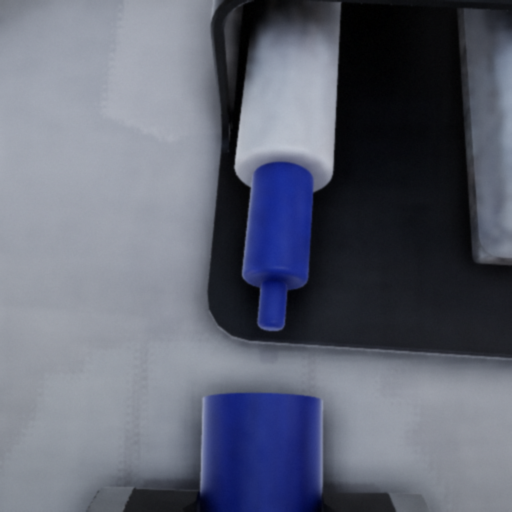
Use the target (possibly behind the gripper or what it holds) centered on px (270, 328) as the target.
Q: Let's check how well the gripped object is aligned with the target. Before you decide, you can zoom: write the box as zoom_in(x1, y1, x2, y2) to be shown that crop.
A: zoom_in(110, 262, 360, 512)
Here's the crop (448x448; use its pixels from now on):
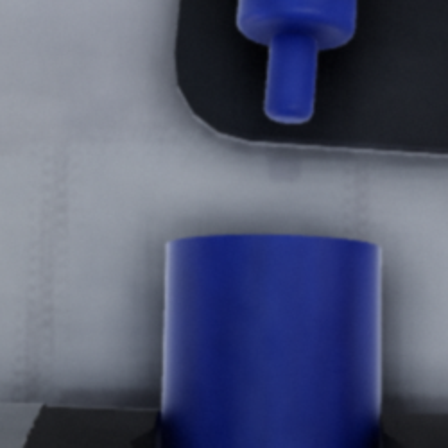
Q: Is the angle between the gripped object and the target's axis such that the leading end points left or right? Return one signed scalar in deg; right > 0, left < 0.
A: -3
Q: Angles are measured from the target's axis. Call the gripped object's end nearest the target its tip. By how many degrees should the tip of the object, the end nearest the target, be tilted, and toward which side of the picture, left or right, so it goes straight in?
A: 3° to the right
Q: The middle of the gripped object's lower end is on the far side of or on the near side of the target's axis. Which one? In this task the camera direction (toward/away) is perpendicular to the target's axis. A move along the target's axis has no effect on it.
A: far side
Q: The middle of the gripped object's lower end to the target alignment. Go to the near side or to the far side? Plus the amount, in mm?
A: near side, 3.0 mm
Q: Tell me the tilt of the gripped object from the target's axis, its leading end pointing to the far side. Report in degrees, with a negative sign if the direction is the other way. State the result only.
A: +1
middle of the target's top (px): (288, 119)
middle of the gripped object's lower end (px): (273, 247)
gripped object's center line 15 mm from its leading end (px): (270, 431)
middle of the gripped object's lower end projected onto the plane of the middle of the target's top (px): (281, 126)
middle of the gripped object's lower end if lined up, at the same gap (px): (279, 244)
